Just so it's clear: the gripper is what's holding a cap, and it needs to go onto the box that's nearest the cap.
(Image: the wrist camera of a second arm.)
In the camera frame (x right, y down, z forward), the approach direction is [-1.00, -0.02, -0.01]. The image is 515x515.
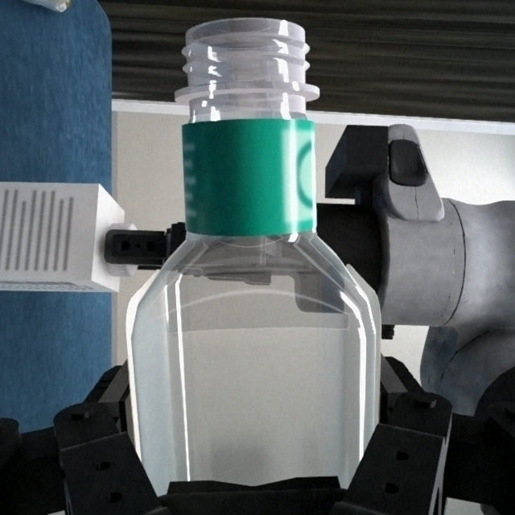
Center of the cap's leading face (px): (113, 249)
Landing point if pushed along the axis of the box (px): (109, 249)
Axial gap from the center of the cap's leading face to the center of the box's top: 2.6 mm
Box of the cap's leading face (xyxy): [104, 222, 121, 276]
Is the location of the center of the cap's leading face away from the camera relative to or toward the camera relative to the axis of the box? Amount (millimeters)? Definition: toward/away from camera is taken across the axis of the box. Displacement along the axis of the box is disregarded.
Unclear from this view: probably between 9.0 mm toward and 1.0 mm away. A closer look or another angle would help.
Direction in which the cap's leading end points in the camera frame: [-1.00, -0.02, 0.00]
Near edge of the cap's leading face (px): (104, 249)
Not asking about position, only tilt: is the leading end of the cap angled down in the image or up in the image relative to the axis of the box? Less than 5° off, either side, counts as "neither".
neither
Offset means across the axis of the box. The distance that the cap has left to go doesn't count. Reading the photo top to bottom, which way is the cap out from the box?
Toward the bottom
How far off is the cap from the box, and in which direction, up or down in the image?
5.1 mm down
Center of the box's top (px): (109, 242)
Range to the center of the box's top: 34.2 cm
